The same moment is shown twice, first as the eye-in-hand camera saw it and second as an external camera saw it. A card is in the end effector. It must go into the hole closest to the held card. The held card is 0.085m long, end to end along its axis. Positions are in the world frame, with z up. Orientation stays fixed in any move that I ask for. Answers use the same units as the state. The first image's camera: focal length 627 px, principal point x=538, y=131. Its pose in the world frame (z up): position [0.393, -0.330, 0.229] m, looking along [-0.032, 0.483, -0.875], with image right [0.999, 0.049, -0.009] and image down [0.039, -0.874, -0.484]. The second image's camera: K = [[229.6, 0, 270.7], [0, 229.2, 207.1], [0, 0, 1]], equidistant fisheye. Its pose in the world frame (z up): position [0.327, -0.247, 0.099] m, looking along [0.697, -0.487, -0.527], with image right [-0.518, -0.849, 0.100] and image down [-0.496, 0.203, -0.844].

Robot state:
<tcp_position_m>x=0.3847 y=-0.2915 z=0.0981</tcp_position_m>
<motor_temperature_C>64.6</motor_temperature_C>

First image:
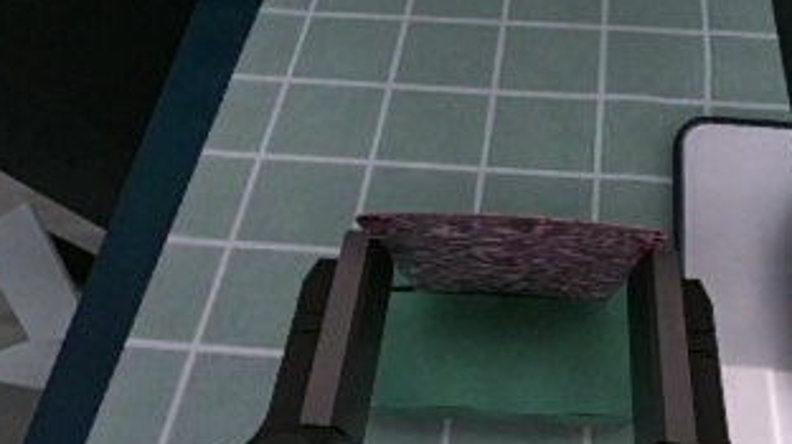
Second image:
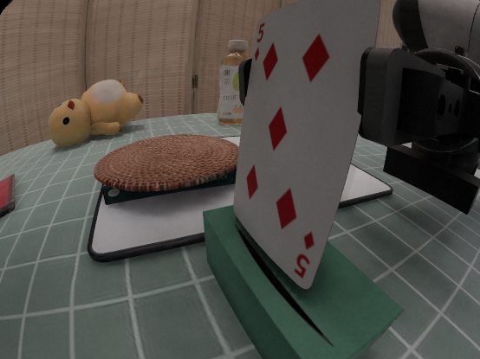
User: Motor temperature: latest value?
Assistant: 64.6 C
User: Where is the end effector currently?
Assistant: x=0.3847 y=-0.2915 z=0.0981
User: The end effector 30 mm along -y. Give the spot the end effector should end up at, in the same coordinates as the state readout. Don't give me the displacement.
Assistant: x=0.3847 y=-0.3215 z=0.0981
